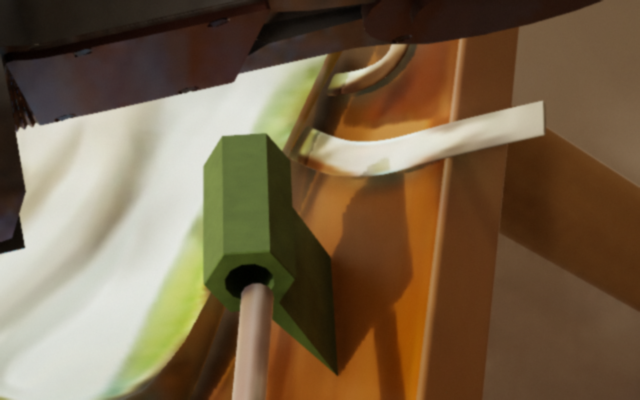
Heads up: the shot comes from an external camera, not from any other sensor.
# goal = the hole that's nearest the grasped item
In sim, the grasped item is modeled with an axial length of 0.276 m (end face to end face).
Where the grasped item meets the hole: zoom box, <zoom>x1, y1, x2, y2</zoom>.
<zoom>170, 220, 320, 370</zoom>
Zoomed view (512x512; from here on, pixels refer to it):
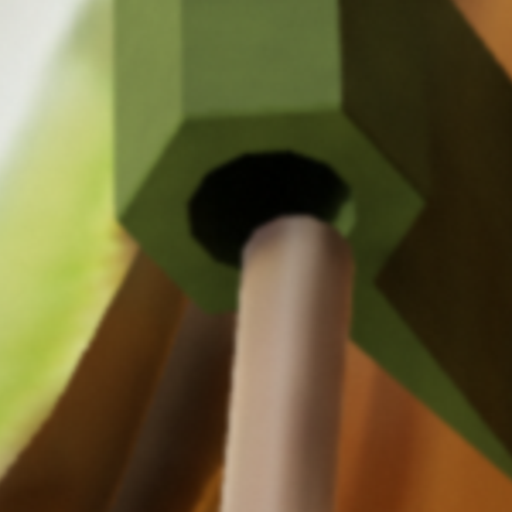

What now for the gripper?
Tilt the grasped item's back end 4.4 degrees to the right and 3.5 degrees further from the camera, pivoting on its leading end. Shift the grasped item 2.2 mm to the left. Then guide it straight in.
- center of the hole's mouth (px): [271, 212]
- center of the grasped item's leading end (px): [299, 254]
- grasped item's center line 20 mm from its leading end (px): [284, 415]
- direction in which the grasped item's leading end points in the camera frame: [0.04, -0.61, 0.79]
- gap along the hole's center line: 4.3 mm
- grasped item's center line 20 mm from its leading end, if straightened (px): [303, 426]
